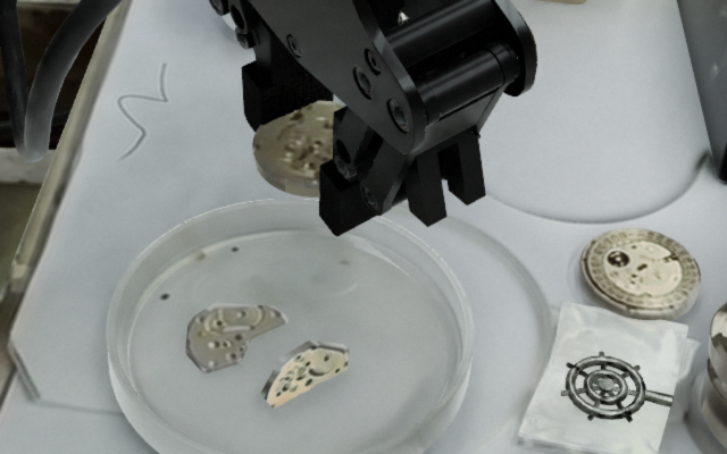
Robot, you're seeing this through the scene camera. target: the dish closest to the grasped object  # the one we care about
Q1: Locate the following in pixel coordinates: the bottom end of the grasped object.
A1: (317, 152)
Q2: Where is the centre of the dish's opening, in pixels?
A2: (291, 320)
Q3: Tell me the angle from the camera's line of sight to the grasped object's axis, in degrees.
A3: 47
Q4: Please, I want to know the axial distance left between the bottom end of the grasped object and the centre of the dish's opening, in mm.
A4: 25
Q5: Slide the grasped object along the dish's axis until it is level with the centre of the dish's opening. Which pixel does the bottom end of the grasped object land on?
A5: (313, 238)
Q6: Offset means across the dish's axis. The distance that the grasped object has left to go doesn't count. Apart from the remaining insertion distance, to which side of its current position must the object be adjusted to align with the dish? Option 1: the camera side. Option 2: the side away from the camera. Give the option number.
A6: 1
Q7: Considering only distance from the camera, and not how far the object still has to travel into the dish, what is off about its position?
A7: It is too far from the camera
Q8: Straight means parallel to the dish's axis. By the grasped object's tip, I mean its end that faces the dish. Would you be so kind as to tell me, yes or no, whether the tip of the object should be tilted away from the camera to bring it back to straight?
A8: No
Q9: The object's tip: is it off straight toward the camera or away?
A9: Away, by 3°.
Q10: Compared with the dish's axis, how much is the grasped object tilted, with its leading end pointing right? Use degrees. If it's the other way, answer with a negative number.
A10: +3
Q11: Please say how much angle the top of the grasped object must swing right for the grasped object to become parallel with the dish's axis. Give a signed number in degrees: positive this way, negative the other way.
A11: +3
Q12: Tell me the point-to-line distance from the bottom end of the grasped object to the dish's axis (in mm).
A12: 25
